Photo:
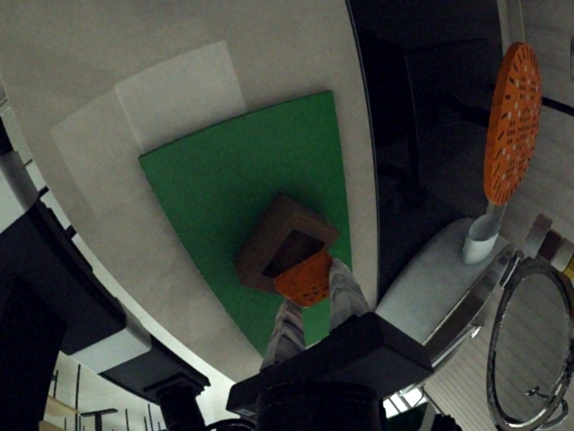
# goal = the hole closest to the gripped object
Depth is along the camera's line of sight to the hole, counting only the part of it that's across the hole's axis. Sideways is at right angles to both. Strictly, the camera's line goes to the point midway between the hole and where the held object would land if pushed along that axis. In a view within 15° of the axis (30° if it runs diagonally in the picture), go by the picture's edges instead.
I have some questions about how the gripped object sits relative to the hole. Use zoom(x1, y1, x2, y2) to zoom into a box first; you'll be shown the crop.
zoom(220, 190, 360, 330)
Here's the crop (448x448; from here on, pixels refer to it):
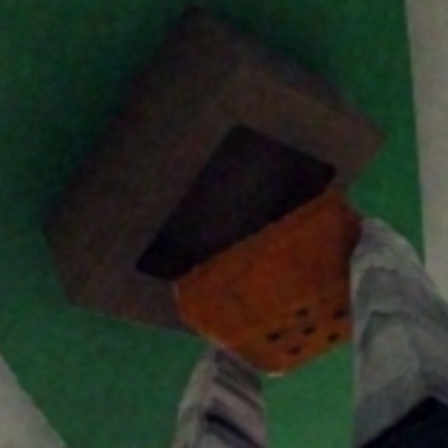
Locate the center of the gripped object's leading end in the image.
[287, 265]
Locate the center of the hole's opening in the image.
[238, 219]
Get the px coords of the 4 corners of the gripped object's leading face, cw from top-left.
[170, 277], [332, 182], [394, 252], [250, 332]
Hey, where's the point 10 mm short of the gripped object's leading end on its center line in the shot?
[298, 299]
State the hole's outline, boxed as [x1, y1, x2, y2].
[130, 120, 340, 300]
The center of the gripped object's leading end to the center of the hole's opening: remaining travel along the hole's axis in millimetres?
15 mm
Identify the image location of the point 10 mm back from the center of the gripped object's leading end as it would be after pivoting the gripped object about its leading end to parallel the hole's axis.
[307, 292]
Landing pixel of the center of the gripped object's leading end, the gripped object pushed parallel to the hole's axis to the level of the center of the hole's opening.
[259, 226]
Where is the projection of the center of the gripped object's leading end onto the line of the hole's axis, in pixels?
[266, 258]
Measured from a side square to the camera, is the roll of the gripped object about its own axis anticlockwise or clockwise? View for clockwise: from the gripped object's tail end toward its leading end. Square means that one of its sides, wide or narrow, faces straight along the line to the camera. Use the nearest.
anticlockwise
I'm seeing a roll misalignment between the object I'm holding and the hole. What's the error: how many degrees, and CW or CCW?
17° CW
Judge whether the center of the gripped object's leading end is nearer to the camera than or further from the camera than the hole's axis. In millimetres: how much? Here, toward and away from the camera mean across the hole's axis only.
7 mm further
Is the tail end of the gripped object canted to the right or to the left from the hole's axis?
left
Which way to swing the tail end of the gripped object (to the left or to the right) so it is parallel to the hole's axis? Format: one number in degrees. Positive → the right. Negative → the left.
+15
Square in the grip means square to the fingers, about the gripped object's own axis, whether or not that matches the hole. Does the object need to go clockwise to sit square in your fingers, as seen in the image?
No
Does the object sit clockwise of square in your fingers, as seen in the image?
Yes
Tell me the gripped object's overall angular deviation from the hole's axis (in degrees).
15
